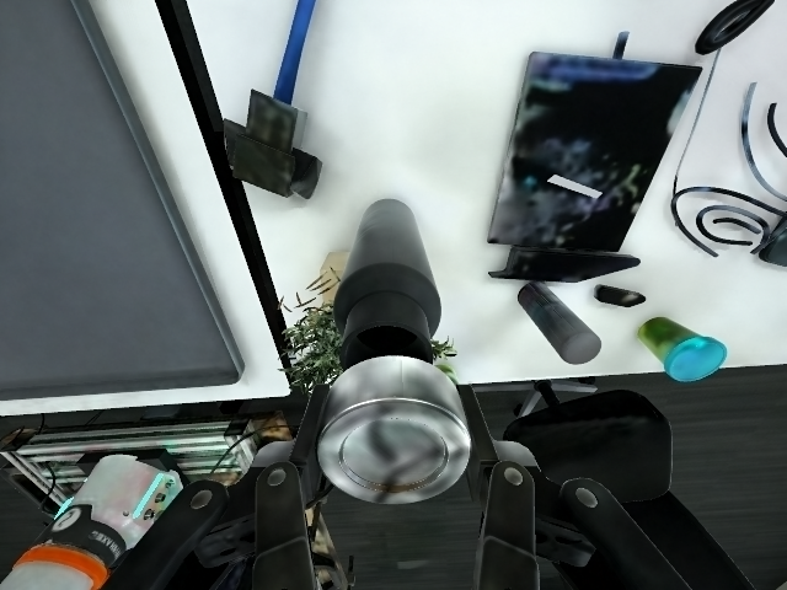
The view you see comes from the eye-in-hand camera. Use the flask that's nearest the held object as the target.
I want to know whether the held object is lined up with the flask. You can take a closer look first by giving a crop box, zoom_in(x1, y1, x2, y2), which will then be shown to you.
zoom_in(260, 270, 530, 540)
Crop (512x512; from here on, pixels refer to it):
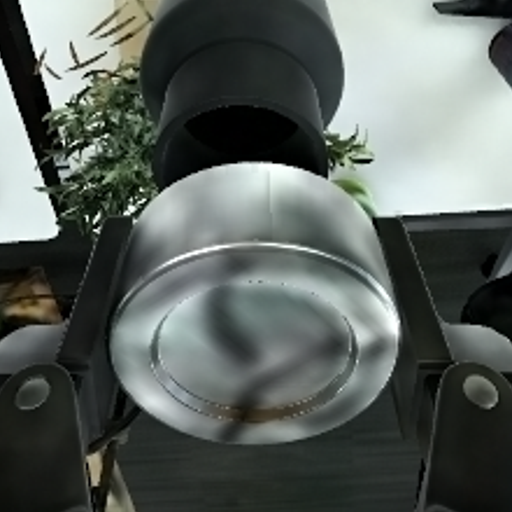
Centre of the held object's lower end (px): (253, 264)
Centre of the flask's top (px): (240, 171)
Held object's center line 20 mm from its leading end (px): (254, 344)
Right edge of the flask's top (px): (330, 171)
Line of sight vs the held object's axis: 46°
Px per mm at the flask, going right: 3.6
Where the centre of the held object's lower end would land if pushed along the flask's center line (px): (252, 171)

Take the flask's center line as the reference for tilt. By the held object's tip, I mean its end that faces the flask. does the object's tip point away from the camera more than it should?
yes

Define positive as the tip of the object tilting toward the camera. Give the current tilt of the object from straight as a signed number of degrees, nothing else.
-3
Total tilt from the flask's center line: 3°
